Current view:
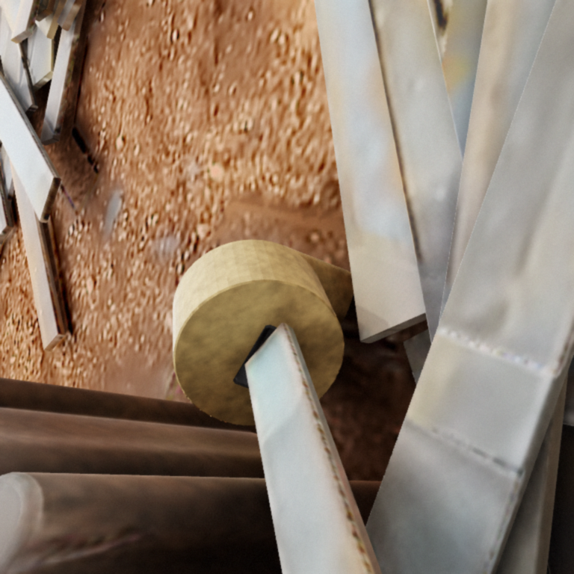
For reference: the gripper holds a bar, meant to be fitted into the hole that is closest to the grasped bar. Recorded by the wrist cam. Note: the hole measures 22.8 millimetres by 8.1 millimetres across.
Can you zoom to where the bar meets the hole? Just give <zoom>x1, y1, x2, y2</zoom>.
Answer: <zoom>130, 260, 380, 510</zoom>
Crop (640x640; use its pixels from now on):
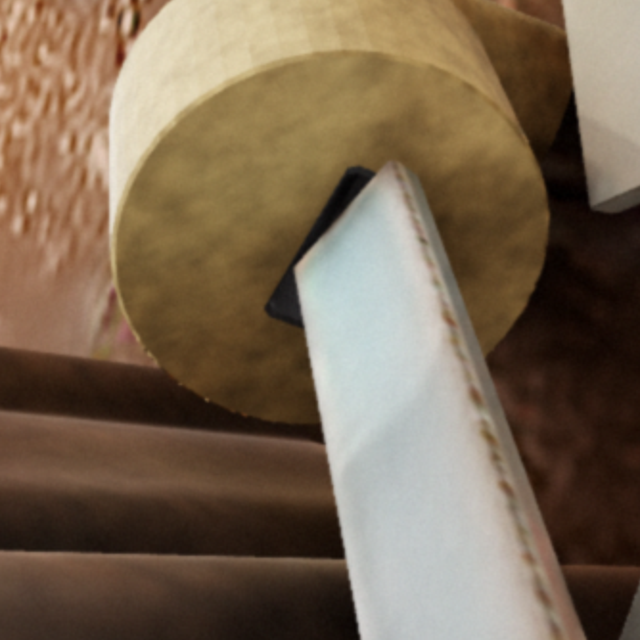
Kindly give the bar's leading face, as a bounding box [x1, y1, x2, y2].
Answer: [290, 157, 422, 292]
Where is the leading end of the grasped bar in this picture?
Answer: (356, 225)
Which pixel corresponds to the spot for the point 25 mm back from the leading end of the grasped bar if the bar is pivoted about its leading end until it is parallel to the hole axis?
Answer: (386, 343)
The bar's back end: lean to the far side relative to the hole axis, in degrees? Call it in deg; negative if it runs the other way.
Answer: -5
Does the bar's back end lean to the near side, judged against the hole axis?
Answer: yes
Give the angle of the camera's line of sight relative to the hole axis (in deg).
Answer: 34
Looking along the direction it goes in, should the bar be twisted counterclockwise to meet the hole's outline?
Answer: Yes.
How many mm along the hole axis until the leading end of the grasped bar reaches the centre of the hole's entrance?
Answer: 4.3 mm
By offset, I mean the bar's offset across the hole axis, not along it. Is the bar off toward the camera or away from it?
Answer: toward
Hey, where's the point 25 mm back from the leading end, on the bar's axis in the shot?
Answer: (383, 327)
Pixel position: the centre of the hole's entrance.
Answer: (334, 250)
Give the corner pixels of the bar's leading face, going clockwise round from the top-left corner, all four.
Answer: (391, 157), (422, 178), (321, 292), (290, 271)
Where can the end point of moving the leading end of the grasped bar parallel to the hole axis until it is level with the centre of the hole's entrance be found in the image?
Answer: (351, 207)
